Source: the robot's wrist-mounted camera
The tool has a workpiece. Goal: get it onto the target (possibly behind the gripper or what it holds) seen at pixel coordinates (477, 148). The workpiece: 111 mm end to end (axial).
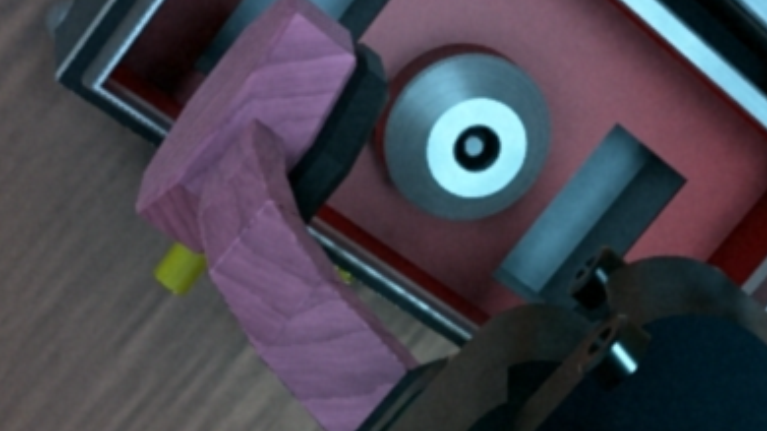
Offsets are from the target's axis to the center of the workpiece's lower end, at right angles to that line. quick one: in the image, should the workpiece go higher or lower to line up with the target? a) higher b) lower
a
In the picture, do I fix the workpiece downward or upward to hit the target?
Fix it upward in the picture.
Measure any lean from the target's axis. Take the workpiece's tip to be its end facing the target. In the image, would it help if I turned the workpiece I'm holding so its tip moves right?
No
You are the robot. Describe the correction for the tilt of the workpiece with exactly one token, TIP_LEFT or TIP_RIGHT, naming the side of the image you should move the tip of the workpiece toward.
TIP_LEFT
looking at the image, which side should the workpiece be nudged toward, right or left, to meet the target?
right
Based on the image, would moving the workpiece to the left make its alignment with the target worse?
Yes
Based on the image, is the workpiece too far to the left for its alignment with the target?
Yes
